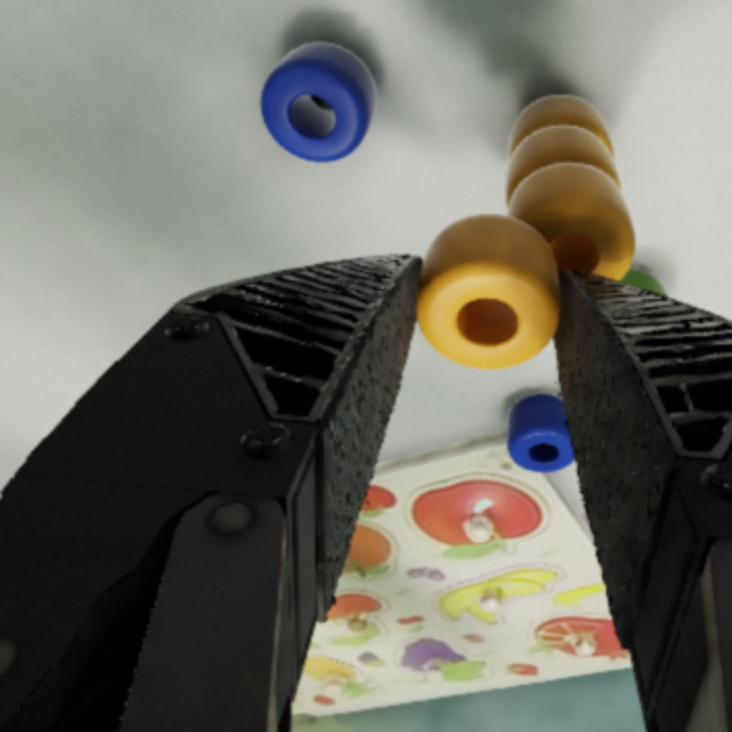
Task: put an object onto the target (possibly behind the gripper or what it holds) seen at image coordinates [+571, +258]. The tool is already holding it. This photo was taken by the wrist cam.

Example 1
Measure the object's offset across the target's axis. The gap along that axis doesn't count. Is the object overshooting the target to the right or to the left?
left
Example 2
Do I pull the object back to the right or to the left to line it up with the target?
right
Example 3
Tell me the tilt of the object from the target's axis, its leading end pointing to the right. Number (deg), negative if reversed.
0
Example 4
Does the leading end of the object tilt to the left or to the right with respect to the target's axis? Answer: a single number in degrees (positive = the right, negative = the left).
0
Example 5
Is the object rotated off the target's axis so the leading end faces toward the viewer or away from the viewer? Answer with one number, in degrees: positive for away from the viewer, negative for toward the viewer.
1
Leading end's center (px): (489,263)
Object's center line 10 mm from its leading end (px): (488,293)
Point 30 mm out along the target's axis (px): (586,359)
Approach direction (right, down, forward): [0.04, -0.60, 0.80]
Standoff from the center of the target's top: 1.1 mm
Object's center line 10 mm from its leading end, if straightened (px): (488,293)
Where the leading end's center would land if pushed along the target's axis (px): (490,260)
